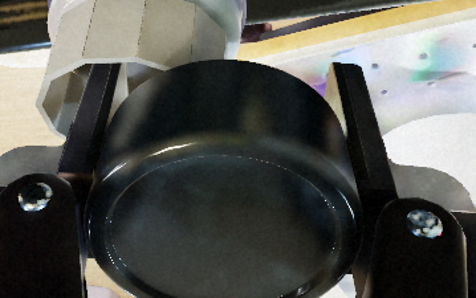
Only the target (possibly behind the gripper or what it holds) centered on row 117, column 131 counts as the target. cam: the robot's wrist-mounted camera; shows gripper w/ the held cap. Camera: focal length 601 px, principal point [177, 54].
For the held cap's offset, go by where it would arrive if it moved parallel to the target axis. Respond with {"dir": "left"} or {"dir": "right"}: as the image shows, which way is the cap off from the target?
{"dir": "right"}
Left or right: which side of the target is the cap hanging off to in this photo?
right
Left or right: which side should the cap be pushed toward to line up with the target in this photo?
left
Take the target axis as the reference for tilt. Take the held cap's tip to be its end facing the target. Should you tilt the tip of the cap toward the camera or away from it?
toward
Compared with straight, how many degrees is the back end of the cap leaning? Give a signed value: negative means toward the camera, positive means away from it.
-18°
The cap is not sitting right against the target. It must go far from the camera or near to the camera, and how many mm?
Far from the camera, by 4.0 mm.
